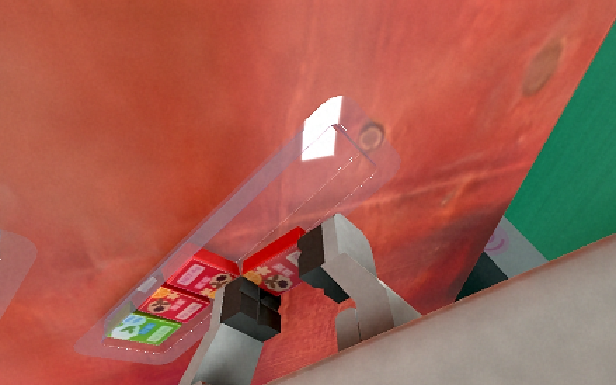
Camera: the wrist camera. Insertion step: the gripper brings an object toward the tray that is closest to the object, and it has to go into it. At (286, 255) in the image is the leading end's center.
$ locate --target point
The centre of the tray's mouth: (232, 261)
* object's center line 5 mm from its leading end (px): (286, 267)
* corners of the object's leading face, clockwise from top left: (241, 260), (298, 223), (331, 250), (275, 282)
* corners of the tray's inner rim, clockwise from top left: (98, 344), (335, 122), (379, 169), (162, 354)
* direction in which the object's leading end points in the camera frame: [-0.02, -0.70, 0.72]
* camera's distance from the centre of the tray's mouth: 14.3 cm

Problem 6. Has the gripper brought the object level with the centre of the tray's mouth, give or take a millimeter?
no
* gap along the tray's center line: 12.8 mm
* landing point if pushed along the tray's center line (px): (274, 229)

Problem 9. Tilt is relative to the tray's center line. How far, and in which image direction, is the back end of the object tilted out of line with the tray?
18° to the left

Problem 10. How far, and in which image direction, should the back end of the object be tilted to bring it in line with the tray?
18° to the right

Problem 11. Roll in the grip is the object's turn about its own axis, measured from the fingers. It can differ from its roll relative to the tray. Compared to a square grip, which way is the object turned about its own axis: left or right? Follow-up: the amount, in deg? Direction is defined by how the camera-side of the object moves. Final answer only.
right, 1°

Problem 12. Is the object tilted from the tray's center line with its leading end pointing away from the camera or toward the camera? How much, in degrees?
away, 5°

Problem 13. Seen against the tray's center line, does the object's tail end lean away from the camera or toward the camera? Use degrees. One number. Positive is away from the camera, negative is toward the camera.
-5

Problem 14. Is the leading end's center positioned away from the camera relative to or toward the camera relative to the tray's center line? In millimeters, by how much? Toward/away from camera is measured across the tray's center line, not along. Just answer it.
toward, 8.8 mm
